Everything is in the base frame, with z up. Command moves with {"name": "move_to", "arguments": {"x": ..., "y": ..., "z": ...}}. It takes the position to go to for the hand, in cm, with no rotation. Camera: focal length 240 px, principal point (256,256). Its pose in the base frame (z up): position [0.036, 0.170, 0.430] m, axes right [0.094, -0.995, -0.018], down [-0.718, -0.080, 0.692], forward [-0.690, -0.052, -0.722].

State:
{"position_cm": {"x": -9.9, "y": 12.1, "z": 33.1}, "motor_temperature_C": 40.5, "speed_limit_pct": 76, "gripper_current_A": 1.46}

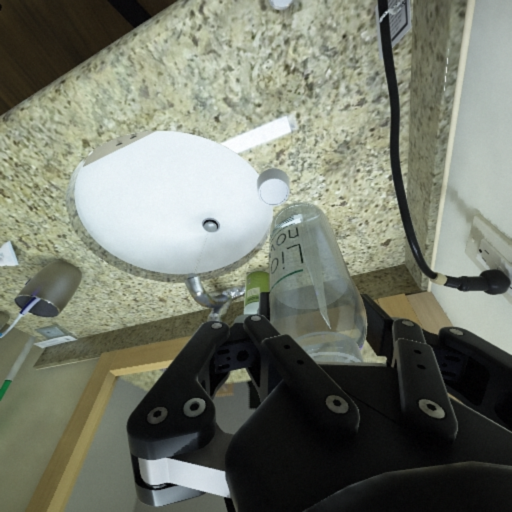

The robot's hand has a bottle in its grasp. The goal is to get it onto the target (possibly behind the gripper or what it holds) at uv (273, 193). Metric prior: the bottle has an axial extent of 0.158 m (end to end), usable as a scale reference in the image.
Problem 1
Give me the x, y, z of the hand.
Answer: {"x": -9.9, "y": 12.1, "z": 33.1}

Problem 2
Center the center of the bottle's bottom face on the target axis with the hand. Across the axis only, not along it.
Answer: {"name": "move_to", "arguments": {"x": -8.5, "y": 14.6, "z": 33.1}}

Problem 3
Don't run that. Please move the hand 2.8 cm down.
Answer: {"name": "move_to", "arguments": {"x": -9.9, "y": 12.1, "z": 30.3}}
